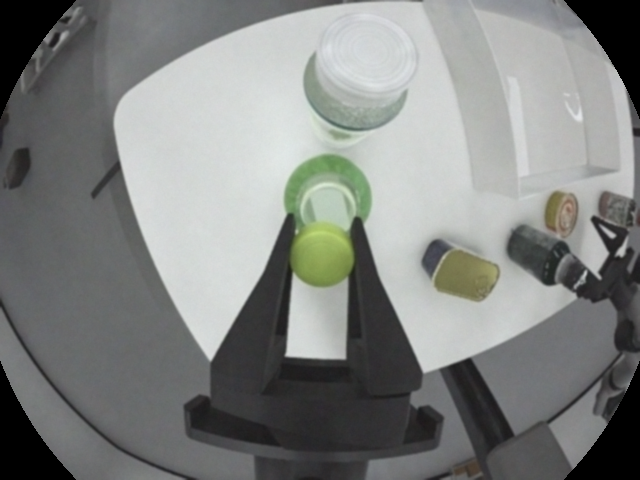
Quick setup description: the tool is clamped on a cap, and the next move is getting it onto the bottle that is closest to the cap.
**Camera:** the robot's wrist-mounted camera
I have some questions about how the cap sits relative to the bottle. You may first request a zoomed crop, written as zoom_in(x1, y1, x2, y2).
zoom_in(270, 160, 450, 340)
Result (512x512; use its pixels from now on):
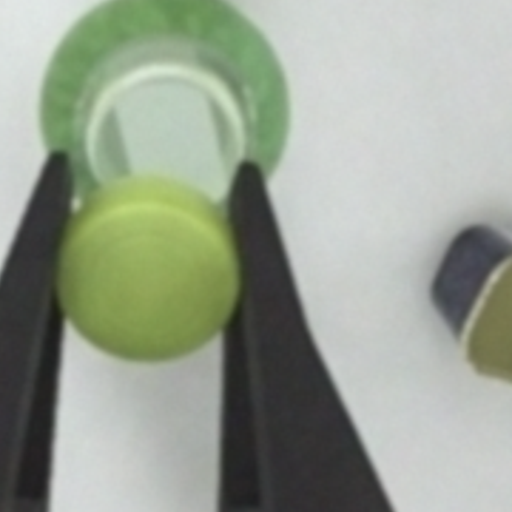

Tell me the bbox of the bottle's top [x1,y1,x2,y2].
[92, 82, 237, 224]

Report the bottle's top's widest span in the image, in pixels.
145

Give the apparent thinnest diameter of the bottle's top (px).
141

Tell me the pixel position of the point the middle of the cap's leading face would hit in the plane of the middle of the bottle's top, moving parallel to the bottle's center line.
(148, 242)

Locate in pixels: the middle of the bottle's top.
(165, 155)

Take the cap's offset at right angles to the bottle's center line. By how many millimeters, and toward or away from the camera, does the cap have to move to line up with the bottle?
16.3 mm toward the camera.

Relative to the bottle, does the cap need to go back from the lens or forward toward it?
Forward toward the lens, 16.3 mm.

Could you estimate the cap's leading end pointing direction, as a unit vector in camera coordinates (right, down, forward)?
[0.03, -0.34, 0.94]

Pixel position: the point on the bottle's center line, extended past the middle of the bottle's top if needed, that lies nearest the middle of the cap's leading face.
(166, 165)

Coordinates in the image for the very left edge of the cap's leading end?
(61, 259)
